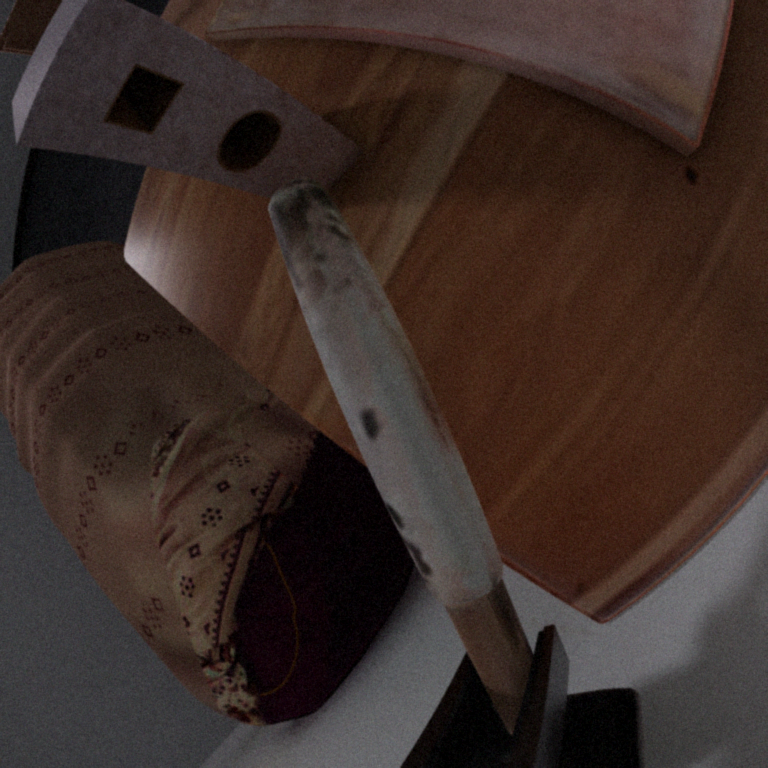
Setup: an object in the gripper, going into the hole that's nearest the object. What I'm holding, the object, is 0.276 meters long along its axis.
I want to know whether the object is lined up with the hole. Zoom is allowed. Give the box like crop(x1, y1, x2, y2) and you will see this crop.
crop(120, 10, 470, 360)
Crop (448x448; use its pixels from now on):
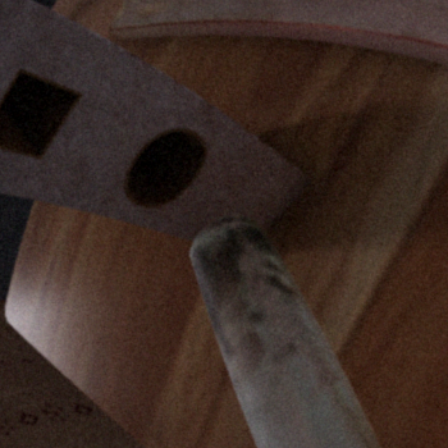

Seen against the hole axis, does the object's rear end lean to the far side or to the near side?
Near side

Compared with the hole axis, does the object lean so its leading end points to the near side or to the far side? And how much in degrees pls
Far side, 7.1°

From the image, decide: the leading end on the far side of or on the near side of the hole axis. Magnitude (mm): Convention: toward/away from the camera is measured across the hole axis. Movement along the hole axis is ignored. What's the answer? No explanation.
Far side, 10 mm

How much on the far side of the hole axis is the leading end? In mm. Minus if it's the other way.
10

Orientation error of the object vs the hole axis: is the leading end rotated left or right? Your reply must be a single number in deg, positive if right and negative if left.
15.3

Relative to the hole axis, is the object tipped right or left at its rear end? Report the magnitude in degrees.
Left, 15.3°

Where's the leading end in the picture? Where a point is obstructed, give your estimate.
(225, 237)

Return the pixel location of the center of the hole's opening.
(166, 169)

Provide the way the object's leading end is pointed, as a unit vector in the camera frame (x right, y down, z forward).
[-0.41, -0.90, 0.14]

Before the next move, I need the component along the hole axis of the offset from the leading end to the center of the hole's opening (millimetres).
30 mm

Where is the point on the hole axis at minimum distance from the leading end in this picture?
(218, 218)
